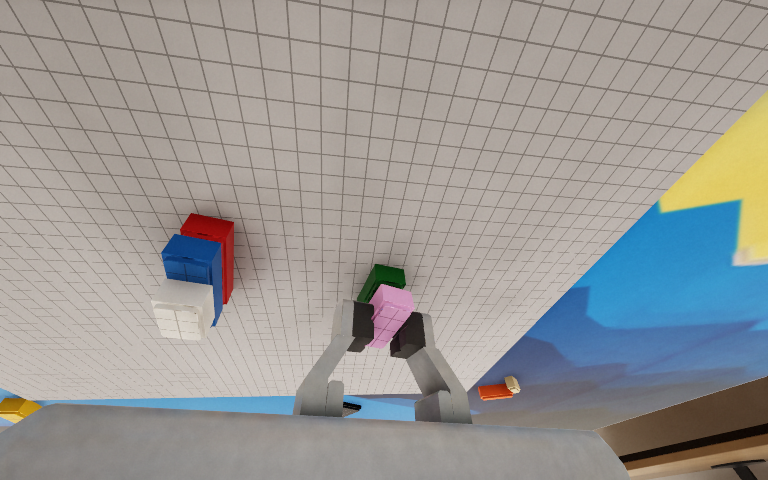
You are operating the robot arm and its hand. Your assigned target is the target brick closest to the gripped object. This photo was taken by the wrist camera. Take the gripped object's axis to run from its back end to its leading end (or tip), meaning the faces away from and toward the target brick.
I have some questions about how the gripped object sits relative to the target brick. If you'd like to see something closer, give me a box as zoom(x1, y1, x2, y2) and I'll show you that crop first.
zoom(330, 240, 430, 340)
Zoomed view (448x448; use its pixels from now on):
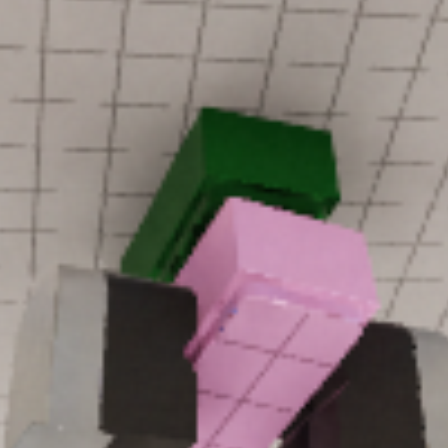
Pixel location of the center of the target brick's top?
(225, 284)
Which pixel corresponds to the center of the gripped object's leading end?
(231, 310)
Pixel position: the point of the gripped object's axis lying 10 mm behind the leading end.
(239, 387)
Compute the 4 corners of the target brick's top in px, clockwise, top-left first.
(211, 196), (333, 218), (236, 359), (127, 343)
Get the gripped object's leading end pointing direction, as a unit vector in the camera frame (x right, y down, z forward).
[-0.10, -0.60, 0.80]
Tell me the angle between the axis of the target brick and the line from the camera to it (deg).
57
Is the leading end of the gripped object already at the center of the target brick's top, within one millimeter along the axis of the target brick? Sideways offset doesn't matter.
No
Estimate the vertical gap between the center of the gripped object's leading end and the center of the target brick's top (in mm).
5
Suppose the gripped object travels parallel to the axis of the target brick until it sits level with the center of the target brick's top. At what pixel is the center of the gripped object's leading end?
(228, 270)
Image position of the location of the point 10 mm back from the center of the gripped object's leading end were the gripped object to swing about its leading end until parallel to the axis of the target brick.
(236, 394)
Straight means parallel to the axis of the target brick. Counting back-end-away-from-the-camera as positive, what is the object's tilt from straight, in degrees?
-7 degrees
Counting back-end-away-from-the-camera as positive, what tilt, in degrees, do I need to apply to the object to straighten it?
7 degrees
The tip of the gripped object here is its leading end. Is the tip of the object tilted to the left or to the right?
The tip is tilted to the left.
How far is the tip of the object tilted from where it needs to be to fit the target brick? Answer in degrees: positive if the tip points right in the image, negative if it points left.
-2°
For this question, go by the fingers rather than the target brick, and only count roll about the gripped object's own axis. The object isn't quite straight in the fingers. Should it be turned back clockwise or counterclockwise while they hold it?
It should be turned back counterclockwise, 5 degrees.
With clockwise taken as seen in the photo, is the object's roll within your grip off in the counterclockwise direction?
No
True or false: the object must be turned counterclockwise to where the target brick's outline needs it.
True
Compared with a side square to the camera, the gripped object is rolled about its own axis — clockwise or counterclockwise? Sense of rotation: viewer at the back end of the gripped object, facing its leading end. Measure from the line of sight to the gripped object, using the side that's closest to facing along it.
Clockwise
